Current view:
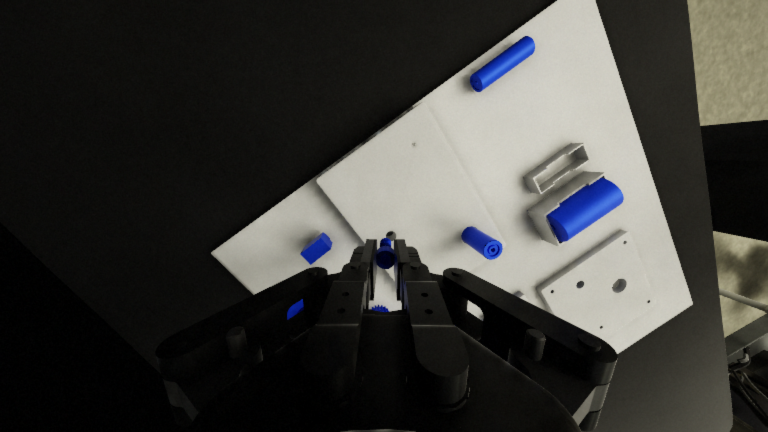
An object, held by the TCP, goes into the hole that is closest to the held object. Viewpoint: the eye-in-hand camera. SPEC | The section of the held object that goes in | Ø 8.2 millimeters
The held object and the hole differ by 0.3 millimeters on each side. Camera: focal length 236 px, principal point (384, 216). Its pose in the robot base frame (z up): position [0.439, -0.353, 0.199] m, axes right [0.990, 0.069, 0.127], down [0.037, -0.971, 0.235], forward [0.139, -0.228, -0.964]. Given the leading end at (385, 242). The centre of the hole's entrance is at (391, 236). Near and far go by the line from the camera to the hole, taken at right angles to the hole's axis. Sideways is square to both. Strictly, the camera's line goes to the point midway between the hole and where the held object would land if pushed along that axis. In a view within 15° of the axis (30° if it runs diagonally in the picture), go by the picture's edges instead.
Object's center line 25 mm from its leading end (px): (385, 257)
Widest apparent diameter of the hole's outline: 10 px
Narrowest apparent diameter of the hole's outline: 10 px
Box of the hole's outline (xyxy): [386, 231, 396, 241]
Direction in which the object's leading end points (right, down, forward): [0.01, -0.27, 0.96]
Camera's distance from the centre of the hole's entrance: 20.6 cm
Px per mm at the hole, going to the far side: 1.1
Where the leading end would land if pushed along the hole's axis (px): (381, 231)
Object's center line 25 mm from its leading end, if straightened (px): (390, 256)
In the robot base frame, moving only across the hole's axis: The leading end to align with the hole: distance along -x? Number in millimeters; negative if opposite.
-9
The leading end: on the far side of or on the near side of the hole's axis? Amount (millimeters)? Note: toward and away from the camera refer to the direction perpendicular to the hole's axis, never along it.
Near side, 8 mm
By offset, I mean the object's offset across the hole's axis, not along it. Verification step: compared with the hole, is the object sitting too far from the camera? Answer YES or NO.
NO
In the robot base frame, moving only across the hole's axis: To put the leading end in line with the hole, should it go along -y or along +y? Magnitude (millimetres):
-y, 4 mm
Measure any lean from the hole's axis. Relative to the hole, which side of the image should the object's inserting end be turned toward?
Left
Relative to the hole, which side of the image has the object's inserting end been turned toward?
Right
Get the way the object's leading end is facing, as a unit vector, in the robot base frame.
[0.14, 0.04, -0.99]
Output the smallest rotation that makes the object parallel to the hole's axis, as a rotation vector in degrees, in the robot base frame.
[-2, 8, 0]
